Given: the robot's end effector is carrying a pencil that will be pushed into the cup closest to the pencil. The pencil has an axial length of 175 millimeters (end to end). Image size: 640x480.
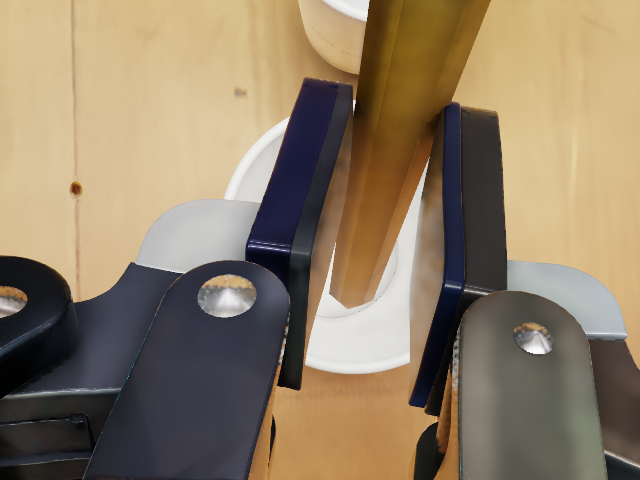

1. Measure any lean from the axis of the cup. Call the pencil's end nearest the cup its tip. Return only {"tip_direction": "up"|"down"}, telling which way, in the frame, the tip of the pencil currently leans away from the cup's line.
{"tip_direction": "down"}
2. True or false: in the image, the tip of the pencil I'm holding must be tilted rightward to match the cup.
False
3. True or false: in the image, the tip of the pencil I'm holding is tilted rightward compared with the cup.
True
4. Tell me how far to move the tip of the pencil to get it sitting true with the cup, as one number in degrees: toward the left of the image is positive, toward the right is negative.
2°
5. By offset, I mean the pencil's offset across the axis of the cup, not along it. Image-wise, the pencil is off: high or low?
Low
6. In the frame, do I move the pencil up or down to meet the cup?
up
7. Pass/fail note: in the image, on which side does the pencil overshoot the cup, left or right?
Left
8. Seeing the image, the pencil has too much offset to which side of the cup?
The left
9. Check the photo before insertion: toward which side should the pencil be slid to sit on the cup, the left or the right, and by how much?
The right, 4.9 mm
